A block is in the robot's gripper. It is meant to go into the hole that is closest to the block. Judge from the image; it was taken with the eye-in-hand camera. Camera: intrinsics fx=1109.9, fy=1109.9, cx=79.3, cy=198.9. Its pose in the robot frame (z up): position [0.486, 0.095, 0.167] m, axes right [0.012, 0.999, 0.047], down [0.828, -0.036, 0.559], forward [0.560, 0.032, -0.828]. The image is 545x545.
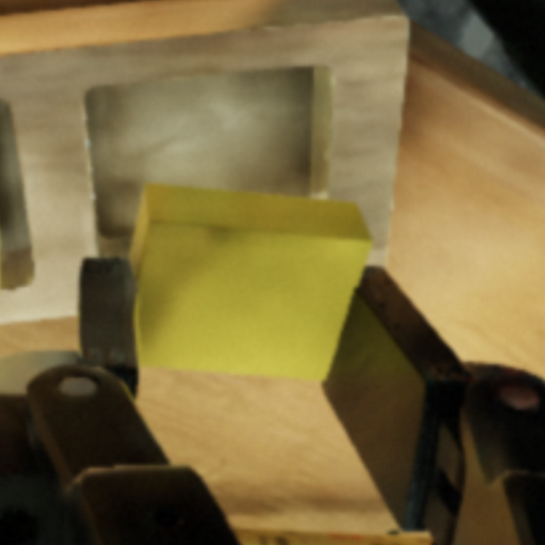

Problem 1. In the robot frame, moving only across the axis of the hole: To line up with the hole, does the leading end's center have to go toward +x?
No
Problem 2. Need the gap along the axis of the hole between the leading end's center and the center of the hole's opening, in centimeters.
2.06 cm
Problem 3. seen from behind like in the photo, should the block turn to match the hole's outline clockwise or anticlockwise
anticlockwise
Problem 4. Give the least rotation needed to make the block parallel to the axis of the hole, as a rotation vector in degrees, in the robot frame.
[-2, 2, 0]
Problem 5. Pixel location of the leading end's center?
[232, 263]
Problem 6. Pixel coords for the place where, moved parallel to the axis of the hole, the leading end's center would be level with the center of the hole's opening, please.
[212, 188]
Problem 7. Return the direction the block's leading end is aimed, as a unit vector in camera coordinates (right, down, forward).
[-0.02, -0.53, 0.85]
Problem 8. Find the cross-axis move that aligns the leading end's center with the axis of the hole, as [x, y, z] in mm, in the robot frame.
[-2.3, -0.7, 0.0]
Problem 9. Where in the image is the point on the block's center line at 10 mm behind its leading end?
[241, 303]
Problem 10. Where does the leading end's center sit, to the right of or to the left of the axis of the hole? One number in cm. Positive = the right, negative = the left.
0.01
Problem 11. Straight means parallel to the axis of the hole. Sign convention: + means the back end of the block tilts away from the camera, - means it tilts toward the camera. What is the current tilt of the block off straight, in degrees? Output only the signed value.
-2.4
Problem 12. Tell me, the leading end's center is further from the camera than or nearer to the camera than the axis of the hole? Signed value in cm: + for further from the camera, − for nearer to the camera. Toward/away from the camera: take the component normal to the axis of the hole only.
0.24
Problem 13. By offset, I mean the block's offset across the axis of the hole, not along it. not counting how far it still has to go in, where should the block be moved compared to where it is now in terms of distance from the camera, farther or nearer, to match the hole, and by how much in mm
nearer, 2.4 mm
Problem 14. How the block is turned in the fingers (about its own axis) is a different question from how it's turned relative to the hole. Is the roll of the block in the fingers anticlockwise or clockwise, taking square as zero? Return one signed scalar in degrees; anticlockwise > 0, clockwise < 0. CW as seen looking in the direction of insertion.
-3.8
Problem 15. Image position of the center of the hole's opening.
[209, 177]
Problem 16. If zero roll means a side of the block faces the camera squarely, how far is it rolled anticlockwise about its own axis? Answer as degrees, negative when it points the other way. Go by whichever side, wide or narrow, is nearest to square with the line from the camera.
-21.5
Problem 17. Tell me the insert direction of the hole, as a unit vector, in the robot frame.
[0.00, 0.00, -1.00]
